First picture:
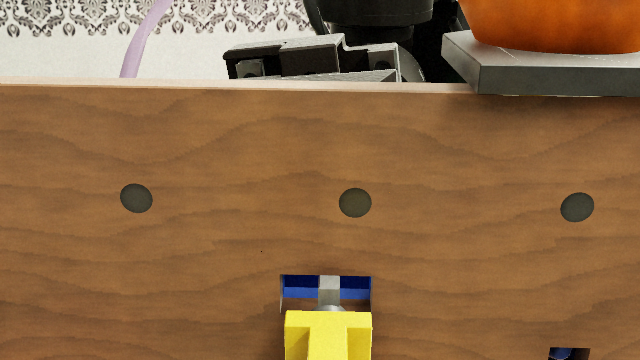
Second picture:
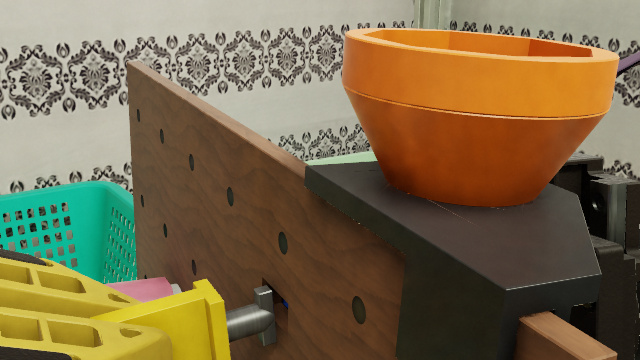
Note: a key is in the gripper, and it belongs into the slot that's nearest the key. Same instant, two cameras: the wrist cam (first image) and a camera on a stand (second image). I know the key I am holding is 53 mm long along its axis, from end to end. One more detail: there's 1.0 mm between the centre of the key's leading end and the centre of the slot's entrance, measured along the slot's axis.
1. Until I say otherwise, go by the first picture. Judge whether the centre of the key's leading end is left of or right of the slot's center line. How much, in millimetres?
Right, 0.6 mm

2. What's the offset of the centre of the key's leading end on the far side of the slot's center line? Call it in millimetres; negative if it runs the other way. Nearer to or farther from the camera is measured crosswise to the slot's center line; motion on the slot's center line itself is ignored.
2.1

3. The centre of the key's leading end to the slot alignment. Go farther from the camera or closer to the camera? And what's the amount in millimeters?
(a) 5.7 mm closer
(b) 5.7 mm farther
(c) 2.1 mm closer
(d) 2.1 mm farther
c

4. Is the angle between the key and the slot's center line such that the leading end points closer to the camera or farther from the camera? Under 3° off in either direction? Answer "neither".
Closer

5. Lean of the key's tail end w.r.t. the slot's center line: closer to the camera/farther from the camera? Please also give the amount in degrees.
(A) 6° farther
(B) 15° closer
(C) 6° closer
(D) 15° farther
A
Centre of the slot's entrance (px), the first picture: (326, 295)
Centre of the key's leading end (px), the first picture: (328, 307)
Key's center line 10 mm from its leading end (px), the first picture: (328, 344)
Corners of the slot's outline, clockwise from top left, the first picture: (279, 274), (373, 276), (371, 315), (280, 313)
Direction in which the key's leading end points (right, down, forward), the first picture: [0.02, -0.48, 0.88]
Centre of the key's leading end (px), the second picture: (272, 313)
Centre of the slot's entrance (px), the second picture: (274, 305)
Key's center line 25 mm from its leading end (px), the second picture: (182, 340)
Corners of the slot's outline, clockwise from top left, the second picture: (262, 277), (288, 304), (287, 334), (262, 305)
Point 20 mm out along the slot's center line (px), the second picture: (203, 319)
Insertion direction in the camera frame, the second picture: [0.90, -0.11, 0.43]
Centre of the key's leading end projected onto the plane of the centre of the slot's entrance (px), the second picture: (275, 313)
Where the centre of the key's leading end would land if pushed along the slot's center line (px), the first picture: (328, 304)

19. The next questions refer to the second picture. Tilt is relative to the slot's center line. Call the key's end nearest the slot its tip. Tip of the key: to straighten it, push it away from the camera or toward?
Away

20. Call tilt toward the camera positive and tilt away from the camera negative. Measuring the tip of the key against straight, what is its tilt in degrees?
+3°
